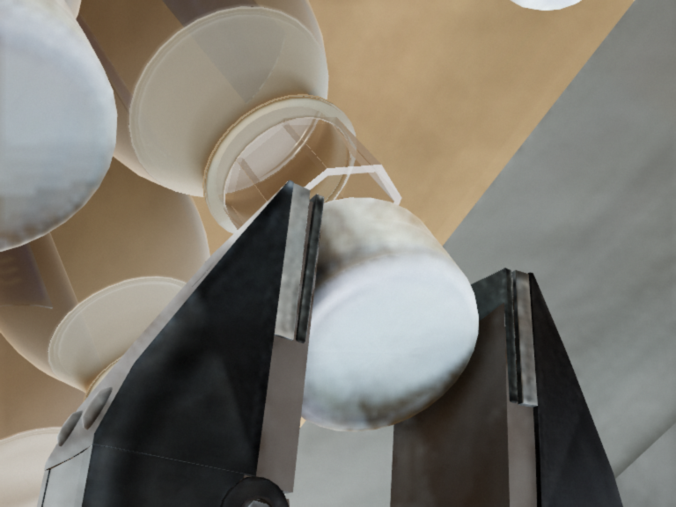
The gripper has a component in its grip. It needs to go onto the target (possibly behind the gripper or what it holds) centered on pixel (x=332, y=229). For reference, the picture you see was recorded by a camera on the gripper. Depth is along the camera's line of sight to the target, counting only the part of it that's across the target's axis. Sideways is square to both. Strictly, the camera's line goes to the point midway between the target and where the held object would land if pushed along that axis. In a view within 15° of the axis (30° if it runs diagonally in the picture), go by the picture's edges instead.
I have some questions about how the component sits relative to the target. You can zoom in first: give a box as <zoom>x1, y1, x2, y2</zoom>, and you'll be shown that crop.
<zoom>130, 70, 500, 440</zoom>
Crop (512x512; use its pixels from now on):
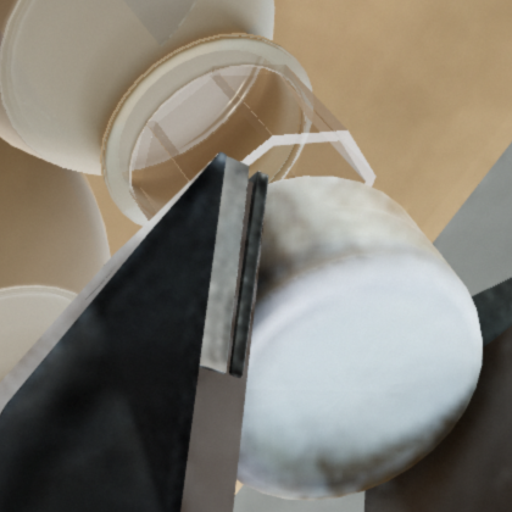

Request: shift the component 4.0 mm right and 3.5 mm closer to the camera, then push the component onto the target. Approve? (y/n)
No. Tilt the component's back end 4 degrees right and 21 degrees farther from the camera, pivoting on its leading end. Then make that move, and guide it straight on.

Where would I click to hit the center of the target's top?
(280, 220)

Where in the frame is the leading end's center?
(298, 299)

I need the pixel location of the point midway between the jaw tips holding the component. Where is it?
(327, 281)

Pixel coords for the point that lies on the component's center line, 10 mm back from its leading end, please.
(324, 346)

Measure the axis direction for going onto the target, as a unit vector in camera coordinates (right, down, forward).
[-0.49, -0.64, 0.59]

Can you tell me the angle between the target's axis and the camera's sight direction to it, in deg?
52

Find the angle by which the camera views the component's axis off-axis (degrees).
36

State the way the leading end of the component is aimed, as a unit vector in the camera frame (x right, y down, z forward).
[-0.27, -0.47, 0.84]

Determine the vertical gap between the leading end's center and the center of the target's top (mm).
8.3

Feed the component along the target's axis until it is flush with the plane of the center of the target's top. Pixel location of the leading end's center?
(264, 254)

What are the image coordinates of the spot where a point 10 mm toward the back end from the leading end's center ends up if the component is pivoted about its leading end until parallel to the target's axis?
(343, 359)
